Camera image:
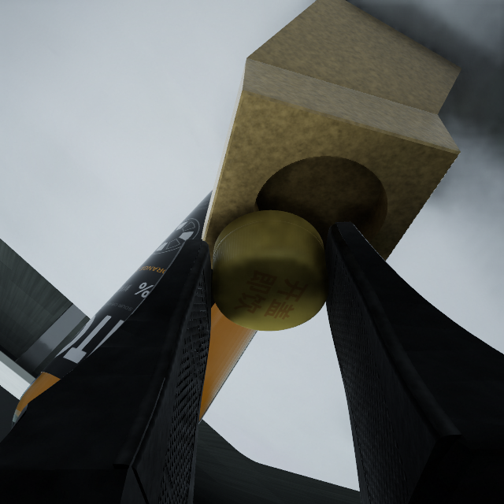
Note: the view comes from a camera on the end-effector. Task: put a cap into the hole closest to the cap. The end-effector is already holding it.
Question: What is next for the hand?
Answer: Swing the cap's tail end 3° left, pivoting on its leading end. Move the cap 0.0144 m right and 0.0125 m towards the camera. Then push it straight in.
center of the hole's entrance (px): (319, 214)
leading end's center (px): (268, 254)
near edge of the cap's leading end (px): (264, 209)
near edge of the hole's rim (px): (320, 156)
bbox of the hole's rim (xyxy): [253, 156, 387, 261]
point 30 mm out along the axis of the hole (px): (330, 301)
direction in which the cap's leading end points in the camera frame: [0.00, -0.66, 0.75]
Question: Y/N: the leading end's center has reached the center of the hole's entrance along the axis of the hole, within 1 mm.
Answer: yes
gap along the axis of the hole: 0.0010 m
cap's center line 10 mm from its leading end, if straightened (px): (268, 279)
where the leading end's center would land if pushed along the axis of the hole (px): (268, 251)
